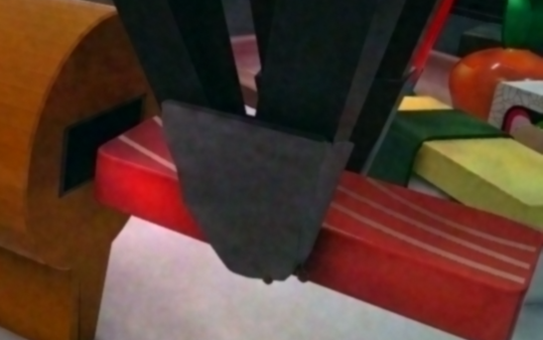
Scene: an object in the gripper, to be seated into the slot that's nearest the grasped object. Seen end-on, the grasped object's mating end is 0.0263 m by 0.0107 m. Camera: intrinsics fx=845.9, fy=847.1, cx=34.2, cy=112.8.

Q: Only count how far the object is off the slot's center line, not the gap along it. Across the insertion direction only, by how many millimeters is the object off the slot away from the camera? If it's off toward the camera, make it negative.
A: +3.2 mm

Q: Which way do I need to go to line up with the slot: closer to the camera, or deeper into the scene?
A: Closer to the camera.

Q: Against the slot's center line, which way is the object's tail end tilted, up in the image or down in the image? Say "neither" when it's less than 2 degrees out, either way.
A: neither

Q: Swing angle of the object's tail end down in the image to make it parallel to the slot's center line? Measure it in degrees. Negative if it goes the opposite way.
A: -1

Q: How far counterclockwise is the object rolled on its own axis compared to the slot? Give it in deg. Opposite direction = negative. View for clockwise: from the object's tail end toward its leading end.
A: +3

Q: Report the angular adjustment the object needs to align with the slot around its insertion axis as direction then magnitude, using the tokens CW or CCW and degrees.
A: CW 3

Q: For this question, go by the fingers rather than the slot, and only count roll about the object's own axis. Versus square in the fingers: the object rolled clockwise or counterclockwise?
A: Counterclockwise
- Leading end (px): (122, 154)
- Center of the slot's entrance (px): (105, 142)
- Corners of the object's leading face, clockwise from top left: (92, 148), (154, 114), (149, 159), (88, 198)
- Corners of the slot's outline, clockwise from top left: (68, 129), (142, 97), (136, 153), (63, 192)
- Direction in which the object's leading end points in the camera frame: [-0.81, -0.26, 0.53]
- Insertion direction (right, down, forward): [-0.81, -0.24, 0.54]
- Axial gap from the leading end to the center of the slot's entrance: 3.0 mm
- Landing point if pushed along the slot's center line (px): (110, 150)
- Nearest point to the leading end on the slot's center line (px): (117, 146)
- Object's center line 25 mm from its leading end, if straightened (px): (236, 189)
